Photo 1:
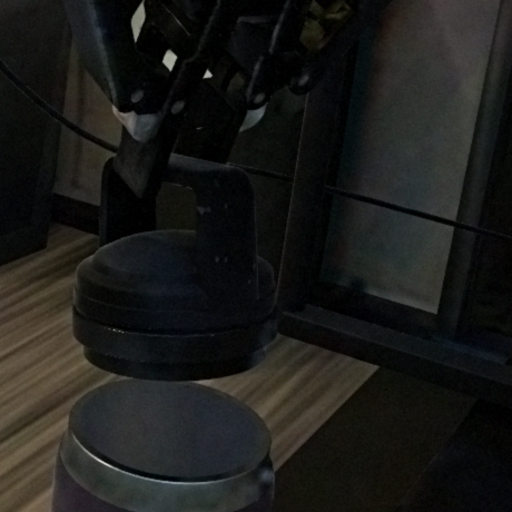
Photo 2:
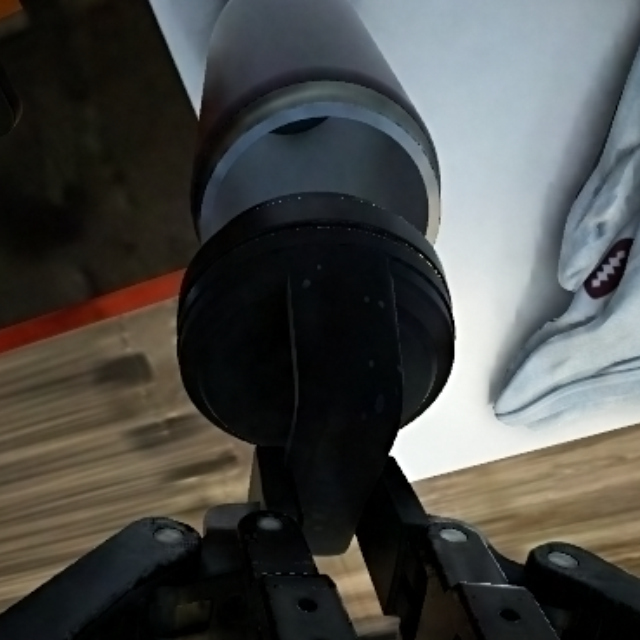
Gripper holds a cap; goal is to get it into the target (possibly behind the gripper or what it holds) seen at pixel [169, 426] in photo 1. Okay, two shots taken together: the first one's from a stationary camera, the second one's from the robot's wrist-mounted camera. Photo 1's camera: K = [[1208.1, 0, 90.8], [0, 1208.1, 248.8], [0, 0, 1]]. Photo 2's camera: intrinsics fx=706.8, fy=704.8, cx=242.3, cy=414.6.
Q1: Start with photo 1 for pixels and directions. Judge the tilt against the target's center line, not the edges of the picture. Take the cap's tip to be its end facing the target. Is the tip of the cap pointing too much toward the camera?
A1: Yes
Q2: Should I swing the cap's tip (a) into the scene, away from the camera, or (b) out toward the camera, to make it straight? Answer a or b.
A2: a
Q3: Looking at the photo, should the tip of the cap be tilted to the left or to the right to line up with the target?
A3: To the left.
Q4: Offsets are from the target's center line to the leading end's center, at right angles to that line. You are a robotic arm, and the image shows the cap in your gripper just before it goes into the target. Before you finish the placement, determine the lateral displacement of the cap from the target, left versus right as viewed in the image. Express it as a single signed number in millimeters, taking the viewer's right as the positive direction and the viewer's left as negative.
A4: -1.9 mm
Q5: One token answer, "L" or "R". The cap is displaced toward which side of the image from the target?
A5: L
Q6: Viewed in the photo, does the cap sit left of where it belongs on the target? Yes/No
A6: Yes
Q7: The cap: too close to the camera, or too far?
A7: Too far
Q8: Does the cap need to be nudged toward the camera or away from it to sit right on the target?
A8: Toward it
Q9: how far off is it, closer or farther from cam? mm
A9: farther, 8.7 mm
